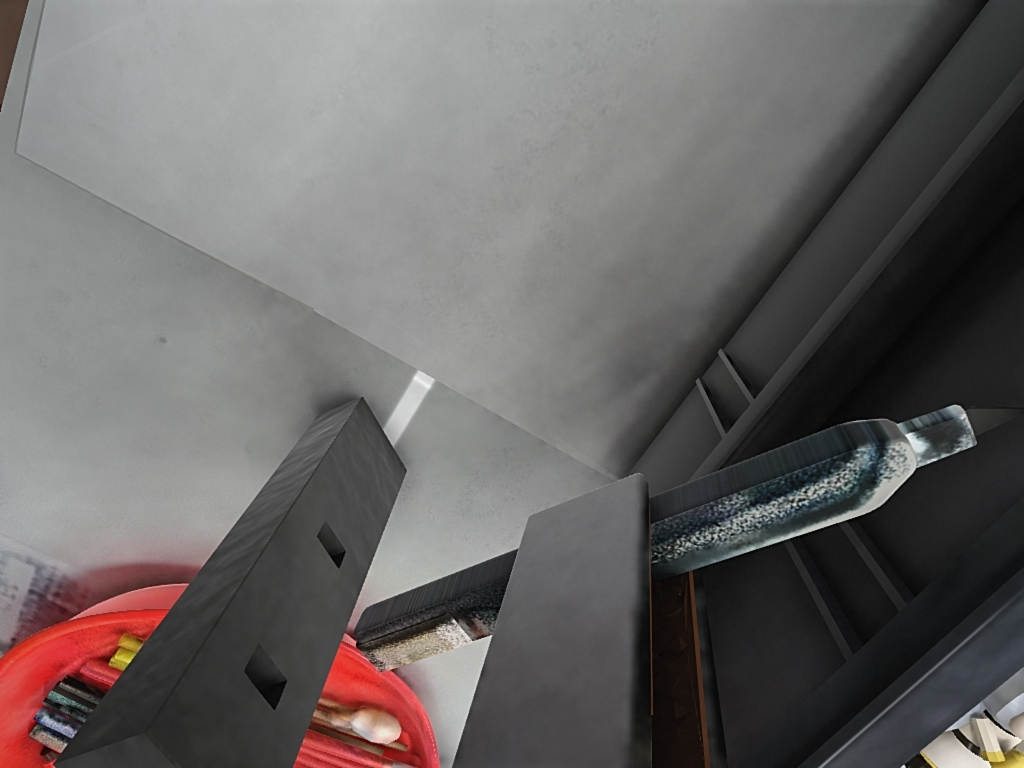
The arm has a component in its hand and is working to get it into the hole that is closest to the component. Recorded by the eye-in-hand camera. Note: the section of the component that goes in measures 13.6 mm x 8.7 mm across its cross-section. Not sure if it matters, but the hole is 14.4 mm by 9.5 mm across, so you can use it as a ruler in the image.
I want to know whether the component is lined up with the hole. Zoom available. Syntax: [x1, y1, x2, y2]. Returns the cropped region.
[150, 298, 620, 768]
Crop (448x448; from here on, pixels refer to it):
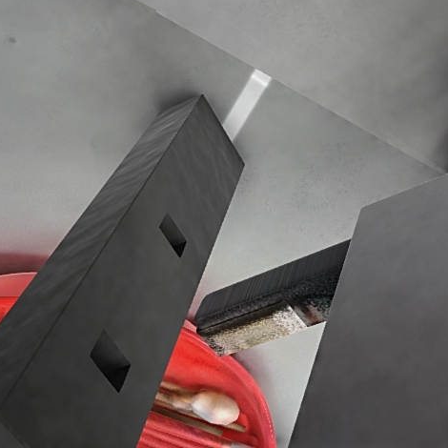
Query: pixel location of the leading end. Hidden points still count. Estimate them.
(208, 328)
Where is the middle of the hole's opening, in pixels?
(111, 360)
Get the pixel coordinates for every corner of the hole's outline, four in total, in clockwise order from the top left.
(103, 328), (131, 365), (118, 393), (88, 356)
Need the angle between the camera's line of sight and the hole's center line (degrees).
52°
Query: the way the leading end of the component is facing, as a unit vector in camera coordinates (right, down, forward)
[-0.83, 0.42, 0.37]
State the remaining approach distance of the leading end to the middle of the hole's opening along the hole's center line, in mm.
31.8 mm
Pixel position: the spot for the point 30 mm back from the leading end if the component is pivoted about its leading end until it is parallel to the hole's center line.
(312, 292)
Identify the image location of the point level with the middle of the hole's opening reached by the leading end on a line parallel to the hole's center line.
(106, 364)
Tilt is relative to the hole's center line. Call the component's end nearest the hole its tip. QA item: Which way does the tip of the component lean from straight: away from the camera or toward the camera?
The tip leans 11° away from the camera.
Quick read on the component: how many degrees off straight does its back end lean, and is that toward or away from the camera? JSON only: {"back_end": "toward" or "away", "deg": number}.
{"back_end": "toward", "deg": 11}
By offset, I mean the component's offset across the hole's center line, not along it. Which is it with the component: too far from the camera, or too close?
Too close to the camera, 2.1 mm.
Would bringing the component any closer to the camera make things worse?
Yes
